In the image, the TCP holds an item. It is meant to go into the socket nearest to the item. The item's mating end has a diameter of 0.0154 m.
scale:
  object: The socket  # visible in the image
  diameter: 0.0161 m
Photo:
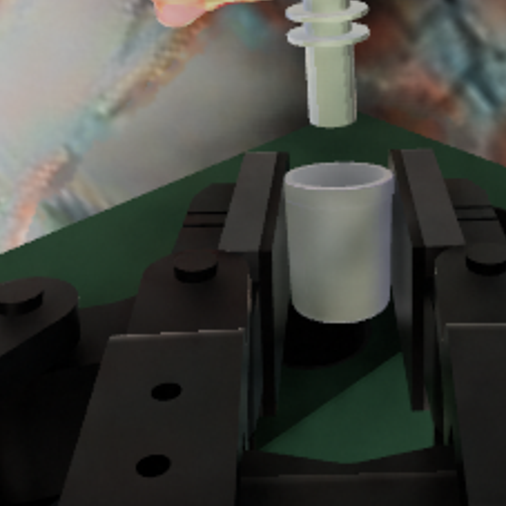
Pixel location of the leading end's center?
(341,307)

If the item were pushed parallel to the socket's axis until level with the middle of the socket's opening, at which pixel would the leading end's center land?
(341,323)

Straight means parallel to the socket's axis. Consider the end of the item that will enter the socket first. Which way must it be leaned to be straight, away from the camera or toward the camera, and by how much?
Away from the camera, 12.7°

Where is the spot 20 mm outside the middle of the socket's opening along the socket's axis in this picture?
(308,209)

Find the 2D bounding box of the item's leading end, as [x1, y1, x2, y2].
[292, 290, 389, 327]

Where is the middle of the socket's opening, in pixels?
(312,331)

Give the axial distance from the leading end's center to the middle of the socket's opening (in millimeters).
2.7 mm
